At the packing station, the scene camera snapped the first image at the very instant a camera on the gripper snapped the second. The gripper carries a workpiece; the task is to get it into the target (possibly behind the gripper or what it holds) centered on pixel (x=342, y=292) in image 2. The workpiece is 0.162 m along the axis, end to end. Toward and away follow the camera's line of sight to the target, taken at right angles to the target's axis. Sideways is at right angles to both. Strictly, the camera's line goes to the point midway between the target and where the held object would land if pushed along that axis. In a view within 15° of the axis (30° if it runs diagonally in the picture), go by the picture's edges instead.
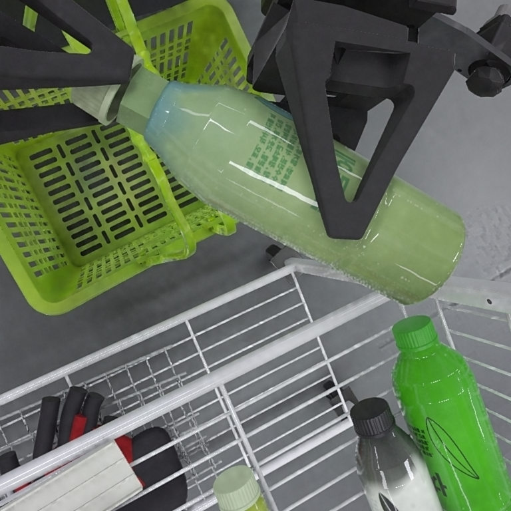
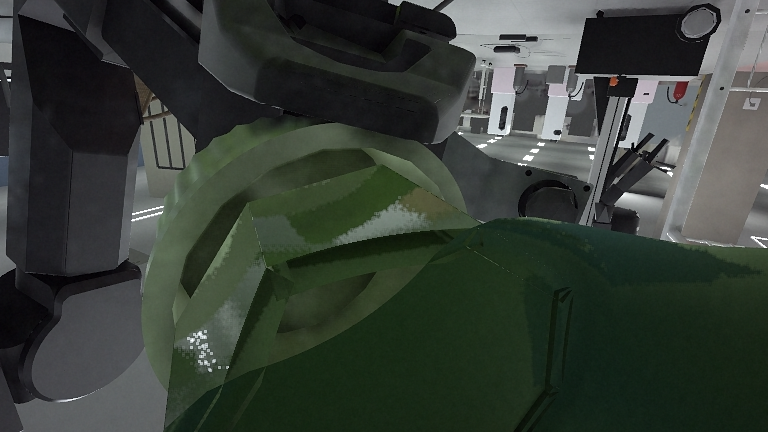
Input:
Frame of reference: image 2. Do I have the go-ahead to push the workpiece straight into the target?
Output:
No. Tilt the workpiece's rear end 5 degrees right, pivoting on its leading end. Then guide it straight in.
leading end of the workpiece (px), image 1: (130, 95)
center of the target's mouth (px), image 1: (123, 92)
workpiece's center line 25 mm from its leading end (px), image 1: (183, 124)
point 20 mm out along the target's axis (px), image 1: (165, 120)
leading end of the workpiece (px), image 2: (349, 309)
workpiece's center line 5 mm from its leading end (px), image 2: (370, 346)
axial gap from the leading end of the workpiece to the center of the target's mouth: 2.8 mm
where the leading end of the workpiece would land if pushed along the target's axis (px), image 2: (337, 294)
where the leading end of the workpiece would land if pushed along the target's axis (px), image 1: (124, 91)
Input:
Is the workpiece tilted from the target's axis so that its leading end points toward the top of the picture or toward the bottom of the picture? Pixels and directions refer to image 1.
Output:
down
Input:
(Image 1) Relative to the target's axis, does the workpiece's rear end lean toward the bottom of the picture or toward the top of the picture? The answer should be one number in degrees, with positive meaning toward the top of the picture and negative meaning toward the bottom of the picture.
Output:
+5
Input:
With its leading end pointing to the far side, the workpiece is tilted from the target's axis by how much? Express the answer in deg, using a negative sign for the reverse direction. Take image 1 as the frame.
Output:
+1
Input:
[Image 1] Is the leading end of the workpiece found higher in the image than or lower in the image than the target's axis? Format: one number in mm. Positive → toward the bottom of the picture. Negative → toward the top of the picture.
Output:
-0.5
